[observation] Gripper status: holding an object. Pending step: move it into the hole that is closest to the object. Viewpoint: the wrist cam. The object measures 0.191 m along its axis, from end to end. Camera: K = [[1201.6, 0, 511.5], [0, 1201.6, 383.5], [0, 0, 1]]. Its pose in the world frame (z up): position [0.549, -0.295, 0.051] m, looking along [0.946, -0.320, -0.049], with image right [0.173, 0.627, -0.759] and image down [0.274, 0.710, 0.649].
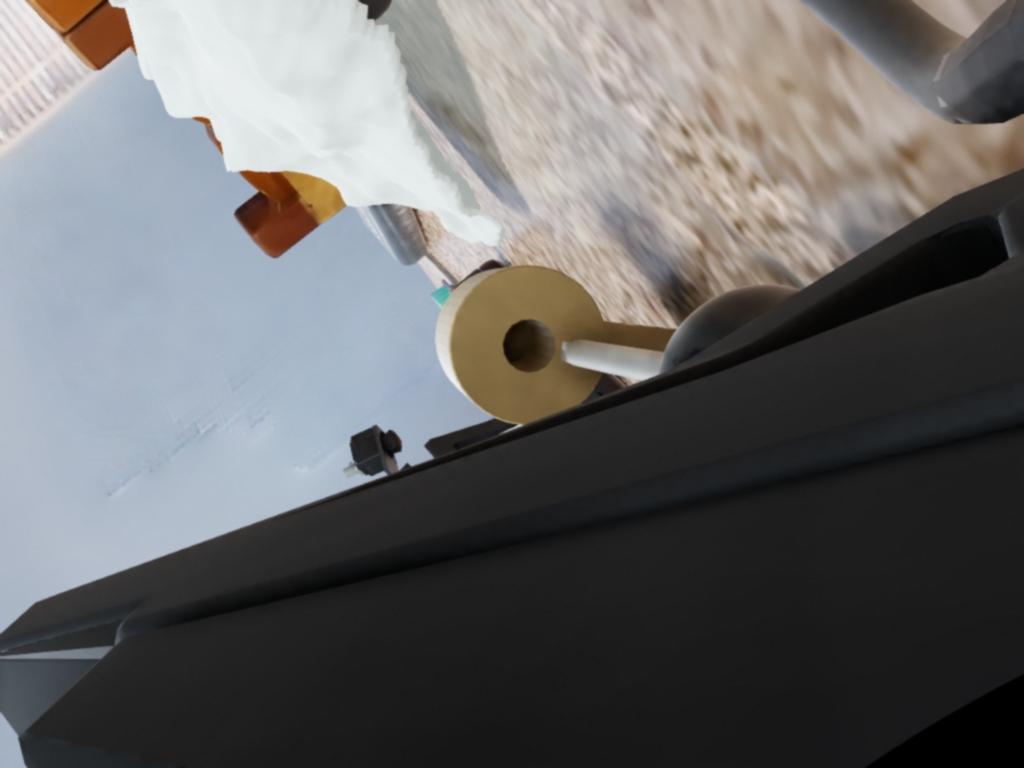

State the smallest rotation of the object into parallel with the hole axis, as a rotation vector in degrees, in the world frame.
[2, 4, 4]
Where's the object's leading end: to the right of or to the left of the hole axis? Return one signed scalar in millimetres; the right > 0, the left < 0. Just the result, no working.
7
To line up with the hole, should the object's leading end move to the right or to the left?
Left
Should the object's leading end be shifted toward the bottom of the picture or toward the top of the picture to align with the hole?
Up
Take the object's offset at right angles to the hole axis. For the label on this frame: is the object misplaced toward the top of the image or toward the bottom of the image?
Bottom
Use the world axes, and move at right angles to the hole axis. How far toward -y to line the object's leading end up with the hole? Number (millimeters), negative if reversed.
4
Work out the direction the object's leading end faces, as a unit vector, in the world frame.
[0.85, -0.51, 0.08]
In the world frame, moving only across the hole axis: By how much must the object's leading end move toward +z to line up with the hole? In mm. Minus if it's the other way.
5
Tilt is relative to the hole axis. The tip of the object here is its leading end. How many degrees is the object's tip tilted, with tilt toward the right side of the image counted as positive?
-6°
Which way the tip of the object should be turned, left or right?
It should be turned to the right.
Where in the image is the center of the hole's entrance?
(529, 345)
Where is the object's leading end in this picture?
(564, 350)
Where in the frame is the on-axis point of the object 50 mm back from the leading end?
(655, 366)
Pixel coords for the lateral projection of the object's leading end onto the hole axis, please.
(530, 346)
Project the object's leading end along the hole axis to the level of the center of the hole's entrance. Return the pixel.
(562, 349)
